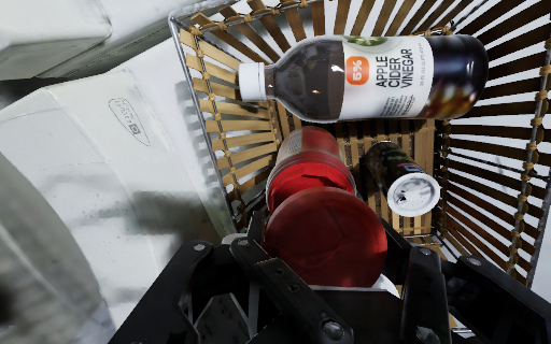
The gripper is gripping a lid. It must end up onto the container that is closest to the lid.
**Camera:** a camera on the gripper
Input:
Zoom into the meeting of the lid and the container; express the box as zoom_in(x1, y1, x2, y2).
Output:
zoom_in(230, 130, 430, 330)
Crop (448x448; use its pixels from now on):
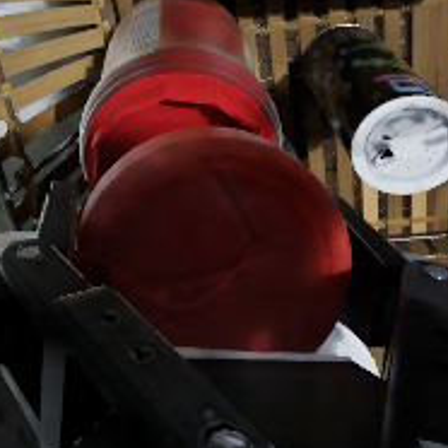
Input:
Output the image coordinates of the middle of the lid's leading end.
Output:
(204, 251)
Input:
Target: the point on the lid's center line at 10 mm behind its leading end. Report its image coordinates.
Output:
(212, 269)
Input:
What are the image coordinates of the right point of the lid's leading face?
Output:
(334, 244)
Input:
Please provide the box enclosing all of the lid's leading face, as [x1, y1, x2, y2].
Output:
[76, 125, 333, 367]
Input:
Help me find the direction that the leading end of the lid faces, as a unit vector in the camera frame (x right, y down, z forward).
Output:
[0.01, -0.17, 0.99]
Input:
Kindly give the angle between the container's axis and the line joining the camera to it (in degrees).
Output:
32
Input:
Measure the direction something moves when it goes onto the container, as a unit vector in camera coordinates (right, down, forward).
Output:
[0.12, -0.40, 0.91]
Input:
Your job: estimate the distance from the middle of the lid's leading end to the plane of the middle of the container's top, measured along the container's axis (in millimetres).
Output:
36.4
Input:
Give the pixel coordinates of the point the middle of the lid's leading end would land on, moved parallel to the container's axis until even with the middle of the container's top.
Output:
(199, 175)
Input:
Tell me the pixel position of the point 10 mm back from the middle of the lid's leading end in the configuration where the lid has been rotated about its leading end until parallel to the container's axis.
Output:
(206, 278)
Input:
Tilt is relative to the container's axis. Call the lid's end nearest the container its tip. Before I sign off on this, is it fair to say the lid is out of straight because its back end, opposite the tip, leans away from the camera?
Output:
No
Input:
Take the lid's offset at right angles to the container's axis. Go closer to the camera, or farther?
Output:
Farther.
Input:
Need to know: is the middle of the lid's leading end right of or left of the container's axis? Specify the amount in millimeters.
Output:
6.5 mm right
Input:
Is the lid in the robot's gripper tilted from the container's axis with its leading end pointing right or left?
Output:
left
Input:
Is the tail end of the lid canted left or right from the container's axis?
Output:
right
